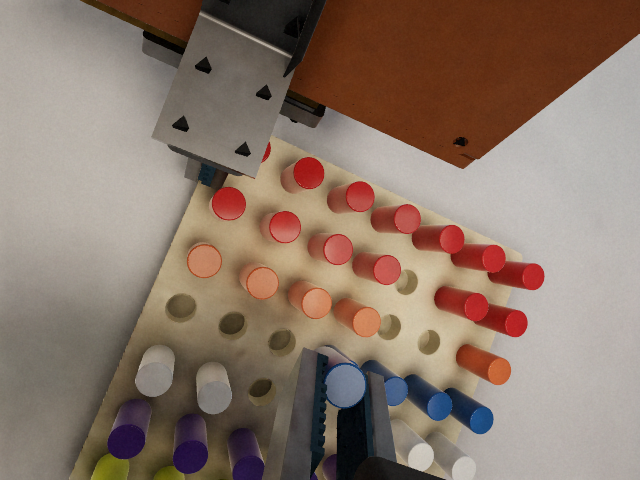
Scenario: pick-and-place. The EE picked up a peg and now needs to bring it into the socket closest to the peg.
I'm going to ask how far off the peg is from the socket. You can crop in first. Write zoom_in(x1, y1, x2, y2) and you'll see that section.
zoom_in(210, 290, 390, 470)
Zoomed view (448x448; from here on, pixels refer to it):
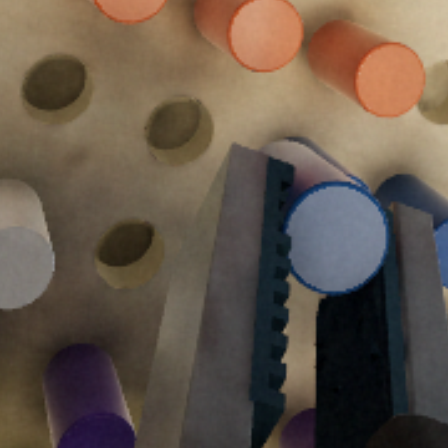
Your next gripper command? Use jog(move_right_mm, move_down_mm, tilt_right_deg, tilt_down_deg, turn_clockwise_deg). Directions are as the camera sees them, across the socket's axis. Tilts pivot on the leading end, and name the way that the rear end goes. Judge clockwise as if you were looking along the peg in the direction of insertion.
jog(-7.4, 2.8, 7, 7, 0)
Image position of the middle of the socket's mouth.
[179, 131]
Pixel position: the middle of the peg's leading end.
[282, 184]
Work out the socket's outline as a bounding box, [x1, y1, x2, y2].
[145, 97, 213, 165]
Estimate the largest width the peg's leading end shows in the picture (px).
91 px
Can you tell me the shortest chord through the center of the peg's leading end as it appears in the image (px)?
86 px
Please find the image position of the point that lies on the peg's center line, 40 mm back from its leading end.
[335, 238]
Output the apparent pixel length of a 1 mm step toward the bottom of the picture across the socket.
4.9
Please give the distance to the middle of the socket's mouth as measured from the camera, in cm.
23.3 cm
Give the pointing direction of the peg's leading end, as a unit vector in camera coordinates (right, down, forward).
[-0.16, 0.10, 0.98]
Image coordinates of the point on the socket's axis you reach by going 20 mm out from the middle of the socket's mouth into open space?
[201, 157]
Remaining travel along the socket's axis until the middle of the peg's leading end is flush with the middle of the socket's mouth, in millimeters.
48.5 mm
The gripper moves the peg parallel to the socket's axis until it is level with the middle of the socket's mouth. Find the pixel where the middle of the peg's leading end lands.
[215, 115]
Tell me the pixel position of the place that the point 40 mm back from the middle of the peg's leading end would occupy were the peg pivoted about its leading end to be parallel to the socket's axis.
[372, 275]
